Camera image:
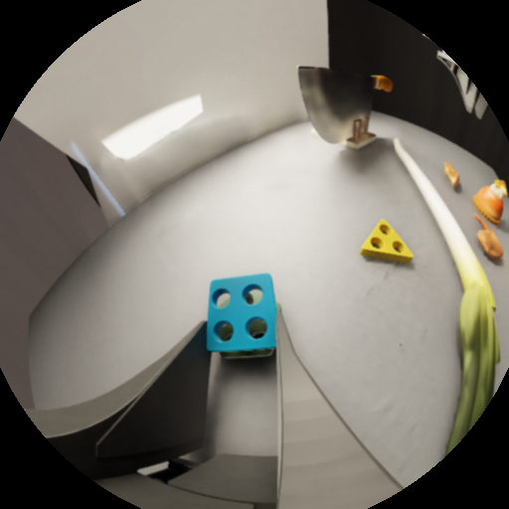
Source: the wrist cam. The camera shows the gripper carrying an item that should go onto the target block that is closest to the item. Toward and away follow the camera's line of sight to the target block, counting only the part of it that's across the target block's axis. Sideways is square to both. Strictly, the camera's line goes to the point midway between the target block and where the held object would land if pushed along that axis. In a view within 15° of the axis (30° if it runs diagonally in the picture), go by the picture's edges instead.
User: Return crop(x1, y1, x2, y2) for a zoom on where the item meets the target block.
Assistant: crop(180, 230, 340, 390)
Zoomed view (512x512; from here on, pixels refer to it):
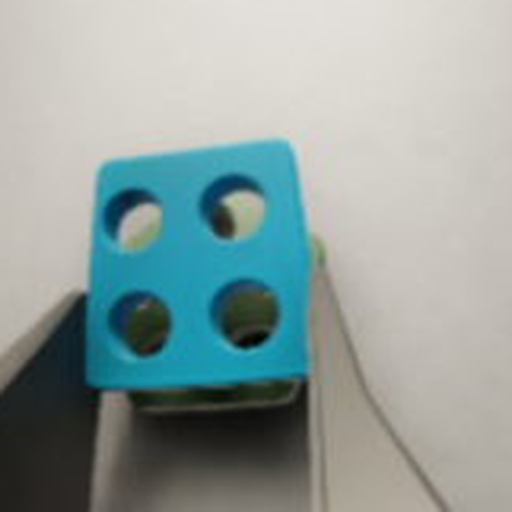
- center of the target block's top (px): [206, 296]
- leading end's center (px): [203, 271]
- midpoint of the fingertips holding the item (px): [192, 291]
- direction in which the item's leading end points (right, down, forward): [0.21, 0.48, 0.85]
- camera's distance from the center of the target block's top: 12.9 cm
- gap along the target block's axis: 11 mm
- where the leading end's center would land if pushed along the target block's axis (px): [214, 289]
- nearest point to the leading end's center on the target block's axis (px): [194, 280]
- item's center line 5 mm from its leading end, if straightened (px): [197, 262]

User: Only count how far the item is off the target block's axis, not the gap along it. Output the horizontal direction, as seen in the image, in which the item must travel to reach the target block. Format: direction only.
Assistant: left

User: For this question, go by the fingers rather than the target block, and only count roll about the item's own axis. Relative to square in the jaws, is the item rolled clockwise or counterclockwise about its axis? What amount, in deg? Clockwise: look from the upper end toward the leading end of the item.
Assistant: 0°

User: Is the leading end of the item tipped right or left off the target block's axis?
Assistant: right

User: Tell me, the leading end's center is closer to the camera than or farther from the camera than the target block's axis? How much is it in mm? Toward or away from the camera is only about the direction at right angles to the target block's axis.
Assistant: 1 mm farther
